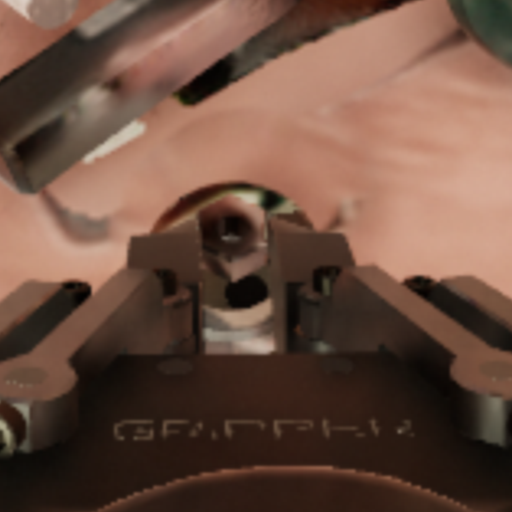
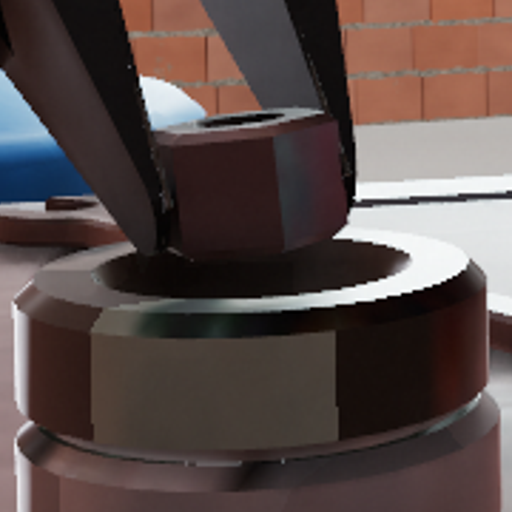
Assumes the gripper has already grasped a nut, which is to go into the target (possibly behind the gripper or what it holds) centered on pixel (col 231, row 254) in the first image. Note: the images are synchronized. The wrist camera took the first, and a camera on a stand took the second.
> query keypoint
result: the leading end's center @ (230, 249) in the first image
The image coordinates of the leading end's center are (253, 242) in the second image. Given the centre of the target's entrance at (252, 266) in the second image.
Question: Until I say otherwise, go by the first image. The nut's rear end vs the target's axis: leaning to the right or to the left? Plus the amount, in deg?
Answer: Right, 4°

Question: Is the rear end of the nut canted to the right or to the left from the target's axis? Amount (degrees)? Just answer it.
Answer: Right, 4°

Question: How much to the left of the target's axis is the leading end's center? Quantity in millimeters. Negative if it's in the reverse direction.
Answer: +0.1

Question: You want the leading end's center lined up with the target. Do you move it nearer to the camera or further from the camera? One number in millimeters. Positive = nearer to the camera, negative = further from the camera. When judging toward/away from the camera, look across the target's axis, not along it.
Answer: 0.0
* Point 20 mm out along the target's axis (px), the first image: (224, 202)
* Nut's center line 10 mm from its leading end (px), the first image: (231, 225)
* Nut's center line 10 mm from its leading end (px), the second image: (239, 120)
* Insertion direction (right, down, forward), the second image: [0.02, 1.00, 0.03]
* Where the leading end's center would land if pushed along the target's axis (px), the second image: (253, 266)
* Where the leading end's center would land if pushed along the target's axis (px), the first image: (231, 254)
